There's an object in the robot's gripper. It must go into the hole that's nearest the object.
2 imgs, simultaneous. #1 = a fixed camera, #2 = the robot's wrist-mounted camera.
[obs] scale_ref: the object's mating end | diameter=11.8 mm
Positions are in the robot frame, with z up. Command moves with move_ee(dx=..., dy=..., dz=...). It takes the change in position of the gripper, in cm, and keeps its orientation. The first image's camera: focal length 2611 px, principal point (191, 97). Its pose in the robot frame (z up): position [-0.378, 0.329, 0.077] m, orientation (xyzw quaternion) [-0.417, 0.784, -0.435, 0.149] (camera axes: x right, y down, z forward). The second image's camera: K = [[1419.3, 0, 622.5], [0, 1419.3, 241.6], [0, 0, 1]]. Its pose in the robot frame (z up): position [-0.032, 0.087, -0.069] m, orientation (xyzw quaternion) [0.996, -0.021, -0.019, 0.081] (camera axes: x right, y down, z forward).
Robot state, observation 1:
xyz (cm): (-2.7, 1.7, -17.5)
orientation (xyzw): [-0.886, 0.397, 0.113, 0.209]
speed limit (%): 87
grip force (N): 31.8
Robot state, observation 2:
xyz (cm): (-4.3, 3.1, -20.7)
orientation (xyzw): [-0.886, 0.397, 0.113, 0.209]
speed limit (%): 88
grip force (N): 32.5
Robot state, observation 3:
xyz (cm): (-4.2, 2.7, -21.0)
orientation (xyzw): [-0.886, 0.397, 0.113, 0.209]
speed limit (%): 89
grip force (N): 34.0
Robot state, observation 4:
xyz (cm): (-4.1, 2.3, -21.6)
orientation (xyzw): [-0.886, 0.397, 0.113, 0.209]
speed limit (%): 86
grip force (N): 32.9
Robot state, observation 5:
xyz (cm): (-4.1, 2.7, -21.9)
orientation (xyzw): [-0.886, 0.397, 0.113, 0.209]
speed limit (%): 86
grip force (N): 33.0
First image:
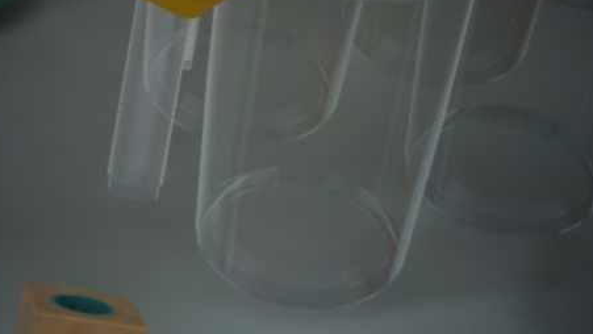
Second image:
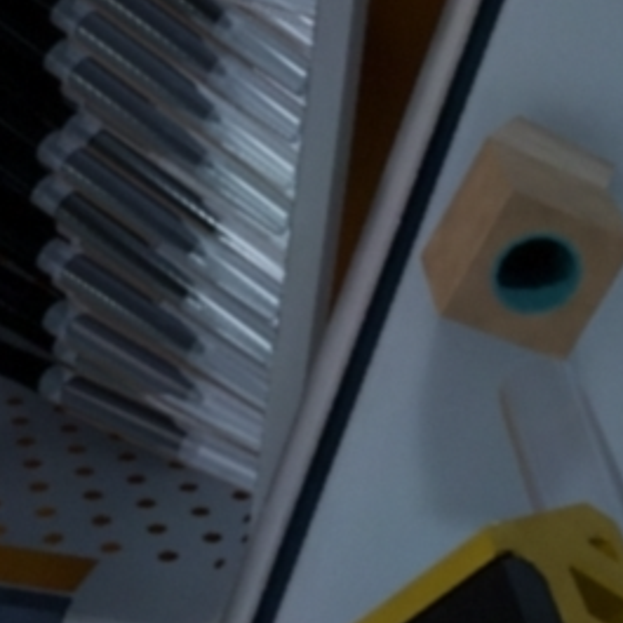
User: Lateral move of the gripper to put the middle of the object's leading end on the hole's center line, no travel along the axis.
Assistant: move_ee(dx=0.5, dy=0.3, dz=-0.1)
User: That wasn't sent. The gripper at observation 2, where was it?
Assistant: (-4.3, 3.1, -20.7)
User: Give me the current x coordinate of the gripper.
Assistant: -4.1
